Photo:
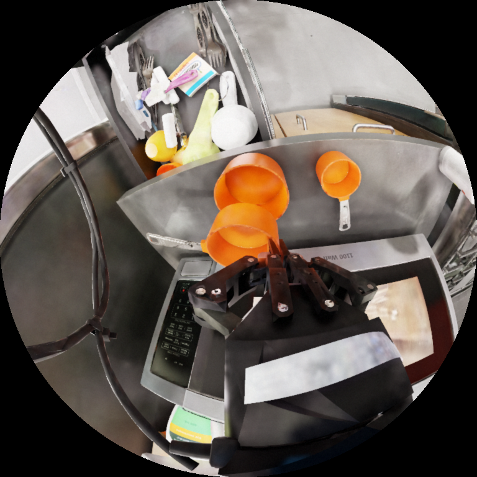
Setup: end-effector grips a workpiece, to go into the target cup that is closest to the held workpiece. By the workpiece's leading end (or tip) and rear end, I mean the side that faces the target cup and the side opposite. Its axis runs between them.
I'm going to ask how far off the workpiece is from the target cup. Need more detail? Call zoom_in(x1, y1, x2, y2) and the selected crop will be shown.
zoom_in(180, 140, 320, 280)
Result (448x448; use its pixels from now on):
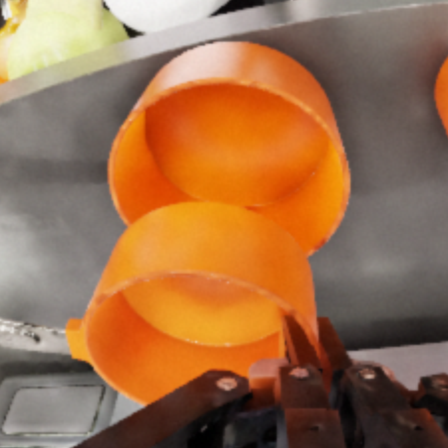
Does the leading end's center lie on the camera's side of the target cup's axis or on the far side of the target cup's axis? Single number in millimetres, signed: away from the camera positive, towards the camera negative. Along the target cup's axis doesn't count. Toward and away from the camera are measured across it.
19.2
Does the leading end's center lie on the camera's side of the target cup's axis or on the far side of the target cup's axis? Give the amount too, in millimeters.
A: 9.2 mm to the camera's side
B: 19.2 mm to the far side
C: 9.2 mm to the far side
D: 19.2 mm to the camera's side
B
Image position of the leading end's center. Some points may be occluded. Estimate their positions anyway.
(210,281)
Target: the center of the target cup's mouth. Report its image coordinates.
(227,190)
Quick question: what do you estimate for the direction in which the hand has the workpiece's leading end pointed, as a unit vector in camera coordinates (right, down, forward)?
[0.14, -0.74, 0.66]
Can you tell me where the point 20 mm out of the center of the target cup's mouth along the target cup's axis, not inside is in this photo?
(222,224)
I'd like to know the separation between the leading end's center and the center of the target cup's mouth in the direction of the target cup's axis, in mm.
28.2 mm
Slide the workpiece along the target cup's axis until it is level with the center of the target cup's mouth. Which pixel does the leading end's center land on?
(218,230)
